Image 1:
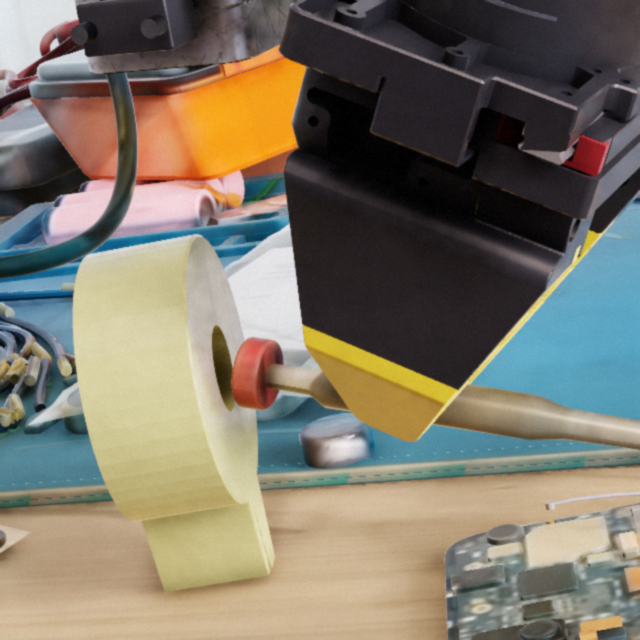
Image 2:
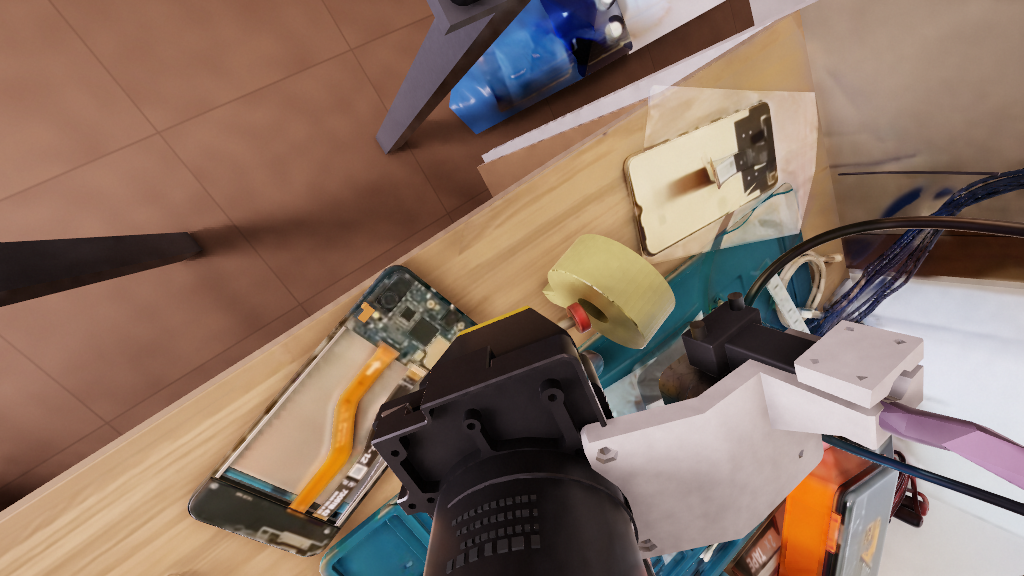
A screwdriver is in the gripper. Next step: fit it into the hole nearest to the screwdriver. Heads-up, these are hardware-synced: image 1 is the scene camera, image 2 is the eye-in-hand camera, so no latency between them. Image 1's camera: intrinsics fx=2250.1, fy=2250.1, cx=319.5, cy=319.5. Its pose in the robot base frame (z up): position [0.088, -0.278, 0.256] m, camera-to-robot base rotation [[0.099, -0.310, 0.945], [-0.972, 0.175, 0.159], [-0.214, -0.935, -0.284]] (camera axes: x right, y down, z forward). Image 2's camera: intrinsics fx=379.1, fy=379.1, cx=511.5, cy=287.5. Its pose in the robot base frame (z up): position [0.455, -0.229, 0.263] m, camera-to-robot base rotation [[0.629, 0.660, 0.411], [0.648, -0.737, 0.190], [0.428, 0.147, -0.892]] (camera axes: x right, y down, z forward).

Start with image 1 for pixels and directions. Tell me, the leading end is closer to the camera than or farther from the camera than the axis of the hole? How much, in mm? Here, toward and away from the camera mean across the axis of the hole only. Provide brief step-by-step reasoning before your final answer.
Image 1: leading end at (244, 371), hole at (223, 368)
Image 2: leading end at (583, 315), hole at (593, 310)
Let g be the gap along the axis, d the offset away from image 1's camera, and s the offset downward in image 1
s ≈ 1.6 mm
In image 1 it looks 4.6 mm out along the axis: 0.98 g + 0.2 d = 4.6
In image 2 it looks -2.3 mm across the axis (right is positive): 0.59 d - 0.81 s = -2.3
Solving: g = 5.0 mm, d = -1.7 mm
=> Closer, 1.7 mm
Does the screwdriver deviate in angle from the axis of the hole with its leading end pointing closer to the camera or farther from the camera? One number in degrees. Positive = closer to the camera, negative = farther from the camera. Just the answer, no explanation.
-12
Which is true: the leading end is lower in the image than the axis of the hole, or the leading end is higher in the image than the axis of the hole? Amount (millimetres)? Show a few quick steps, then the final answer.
Leading end at (244, 371), hole at (223, 368)
Gap along the axis ≈ 5.1 mm
Pushed straight in, it lands at (223, 375)
Its miss has a component of 6.9 px down in the image
Scale that way ≈ 4.34 px/mm
Offset = 6.9 / 4.34 = 1.6 mm
=> Lower, 1.6 mm
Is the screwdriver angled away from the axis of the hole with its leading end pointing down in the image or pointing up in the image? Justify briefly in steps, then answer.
Leading end at (244, 371)
50 mm back along its center line: (450, 404)
If it were straight, that would be at (458, 333)
The difference has a component of 68.0 px down in the image
At about 4.46 px/mm, that's 68.0 / 4.46 = 15.2 mm
Its back end leans asin(15.2 / 50) = 18° that way, so its leading end points up in the image
=> Up
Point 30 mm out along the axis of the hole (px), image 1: (350, 345)
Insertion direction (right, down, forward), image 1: [-0.97, 0.17, 0.16]
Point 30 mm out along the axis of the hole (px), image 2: (558, 353)
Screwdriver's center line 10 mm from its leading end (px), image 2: (567, 323)
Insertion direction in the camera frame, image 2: [0.65, -0.74, 0.19]
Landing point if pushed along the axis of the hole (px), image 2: (589, 307)
